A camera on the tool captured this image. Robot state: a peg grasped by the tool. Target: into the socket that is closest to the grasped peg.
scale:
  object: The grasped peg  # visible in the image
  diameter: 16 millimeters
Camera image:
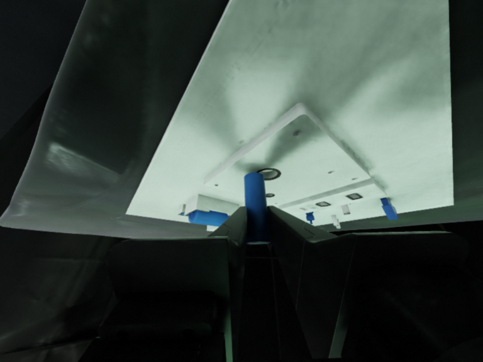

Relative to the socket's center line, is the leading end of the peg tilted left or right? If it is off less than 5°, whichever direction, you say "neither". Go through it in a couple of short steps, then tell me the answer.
Leading end at (253, 176)
30 mm back along its center line: (256, 214)
If it were straight, that would be at (255, 214)
The difference has a component of 1.1 px right
At about 1.41 px/mm, that's 1.1 / 1.41 = 0.8 mm
Its rear end leans asin(0.8 / 30) = 2° that way, so its leading end points left
Final answer: neither
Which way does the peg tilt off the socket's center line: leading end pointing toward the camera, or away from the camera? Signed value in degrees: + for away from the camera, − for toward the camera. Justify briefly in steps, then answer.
If it were straight, the peg would be seen about 62° from end-on
It's seen about 62° from end-on
Its rear end leans 62 - 62 = 0°
Final answer: 0
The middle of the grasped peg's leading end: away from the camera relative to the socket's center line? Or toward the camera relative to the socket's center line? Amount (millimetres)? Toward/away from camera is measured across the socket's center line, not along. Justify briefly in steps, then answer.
Leading end at (253, 176), socket at (267, 174)
Gap along the axis ≈ 6.1 mm
Pushed straight in, it lands at (253, 170)
Its miss has a component of 5.5 px toward the camera
Scale that way ≈ 0.59 px/mm
Offset = 5.5 / 0.59 = 9.3 mm
Final answer: 9.3 mm toward
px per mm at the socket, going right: 1.2
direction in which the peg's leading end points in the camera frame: [-0.02, -0.89, 0.45]
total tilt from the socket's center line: 2°
